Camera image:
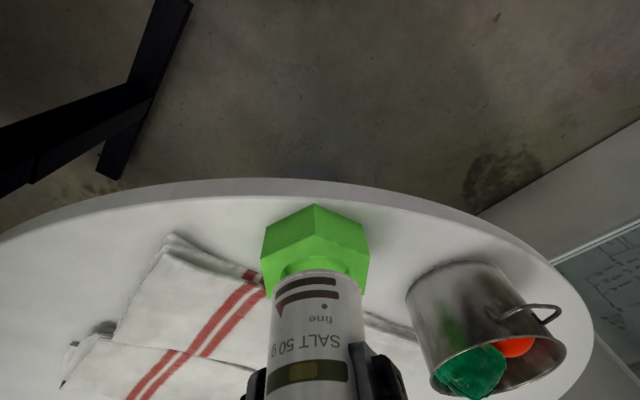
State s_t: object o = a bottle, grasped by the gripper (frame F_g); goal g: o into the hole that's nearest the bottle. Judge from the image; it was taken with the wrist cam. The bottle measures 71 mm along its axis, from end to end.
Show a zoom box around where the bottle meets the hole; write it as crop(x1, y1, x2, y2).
crop(170, 100, 470, 400)
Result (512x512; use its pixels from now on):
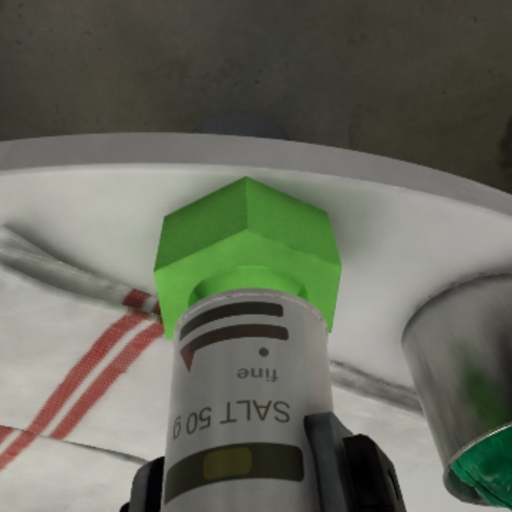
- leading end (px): (250, 335)
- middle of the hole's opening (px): (248, 305)
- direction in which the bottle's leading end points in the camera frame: [-0.03, -0.57, 0.82]
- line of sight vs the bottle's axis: 55.1°
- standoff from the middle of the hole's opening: 32.1 mm
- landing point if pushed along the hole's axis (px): (247, 257)
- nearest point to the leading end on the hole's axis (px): (251, 384)
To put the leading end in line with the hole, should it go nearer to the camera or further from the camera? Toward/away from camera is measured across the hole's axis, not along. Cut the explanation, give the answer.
further
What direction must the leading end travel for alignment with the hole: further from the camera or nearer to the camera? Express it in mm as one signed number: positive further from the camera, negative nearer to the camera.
26.9
